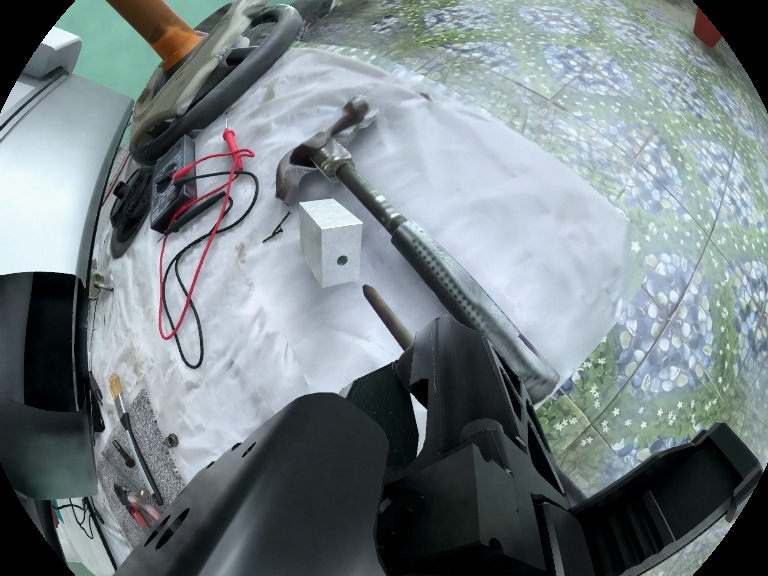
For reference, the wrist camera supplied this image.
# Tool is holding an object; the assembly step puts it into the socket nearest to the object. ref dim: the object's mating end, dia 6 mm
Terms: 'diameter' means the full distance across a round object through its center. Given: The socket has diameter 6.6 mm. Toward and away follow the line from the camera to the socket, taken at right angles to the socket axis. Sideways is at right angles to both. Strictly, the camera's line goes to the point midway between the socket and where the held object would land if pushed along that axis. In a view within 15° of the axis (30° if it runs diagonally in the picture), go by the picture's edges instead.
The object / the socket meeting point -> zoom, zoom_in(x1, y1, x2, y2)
zoom_in(300, 210, 420, 330)
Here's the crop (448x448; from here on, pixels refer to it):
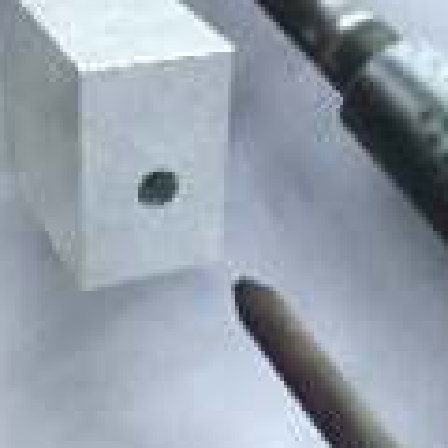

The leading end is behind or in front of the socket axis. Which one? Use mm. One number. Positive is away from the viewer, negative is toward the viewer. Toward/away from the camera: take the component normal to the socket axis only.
-4

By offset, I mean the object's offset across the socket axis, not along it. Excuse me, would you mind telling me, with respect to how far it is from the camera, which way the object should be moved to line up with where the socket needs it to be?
Farther from the camera

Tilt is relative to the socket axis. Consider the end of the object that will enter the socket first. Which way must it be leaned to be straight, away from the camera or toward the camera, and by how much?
Toward the camera, 6°

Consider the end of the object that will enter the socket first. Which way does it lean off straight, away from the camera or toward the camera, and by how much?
Away from the camera, 6°

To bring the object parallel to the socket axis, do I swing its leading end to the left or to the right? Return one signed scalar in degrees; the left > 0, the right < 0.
2
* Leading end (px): (243, 286)
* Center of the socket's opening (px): (158, 188)
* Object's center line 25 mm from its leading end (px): (326, 397)
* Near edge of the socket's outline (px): (146, 175)
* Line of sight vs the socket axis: 37°
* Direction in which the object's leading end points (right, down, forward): [-0.42, -0.49, 0.76]
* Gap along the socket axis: 33 mm
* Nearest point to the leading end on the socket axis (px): (254, 304)
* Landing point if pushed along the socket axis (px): (147, 171)
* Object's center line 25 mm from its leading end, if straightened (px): (342, 404)
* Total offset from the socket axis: 4 mm
